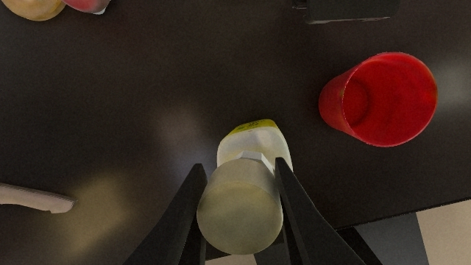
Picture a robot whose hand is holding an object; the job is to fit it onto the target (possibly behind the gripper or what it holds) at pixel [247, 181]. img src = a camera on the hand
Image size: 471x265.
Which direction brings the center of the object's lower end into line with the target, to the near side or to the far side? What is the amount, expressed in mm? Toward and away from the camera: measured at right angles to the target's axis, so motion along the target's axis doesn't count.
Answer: far side, 0.3 mm
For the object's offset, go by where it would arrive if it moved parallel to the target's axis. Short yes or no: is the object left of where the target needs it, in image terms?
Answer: Yes
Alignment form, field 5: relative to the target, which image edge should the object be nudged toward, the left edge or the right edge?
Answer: Right edge
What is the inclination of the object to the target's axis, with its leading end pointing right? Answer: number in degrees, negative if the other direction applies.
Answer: -3
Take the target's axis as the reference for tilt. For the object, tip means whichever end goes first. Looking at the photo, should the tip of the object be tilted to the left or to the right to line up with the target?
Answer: To the right.
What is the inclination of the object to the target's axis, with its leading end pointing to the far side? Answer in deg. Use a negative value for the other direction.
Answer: -7
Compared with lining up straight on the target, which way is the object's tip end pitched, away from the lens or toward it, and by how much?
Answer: Toward the lens, 7°
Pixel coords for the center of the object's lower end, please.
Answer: (242, 192)
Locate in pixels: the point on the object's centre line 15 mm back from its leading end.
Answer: (240, 211)
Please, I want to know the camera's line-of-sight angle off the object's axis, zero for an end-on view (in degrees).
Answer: 31°
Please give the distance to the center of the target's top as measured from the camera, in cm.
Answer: 11.9 cm
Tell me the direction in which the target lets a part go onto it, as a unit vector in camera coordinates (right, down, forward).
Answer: [0.12, -0.13, 0.98]
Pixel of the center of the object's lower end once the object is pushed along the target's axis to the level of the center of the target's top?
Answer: (244, 180)
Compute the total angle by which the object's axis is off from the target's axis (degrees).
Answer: 8°
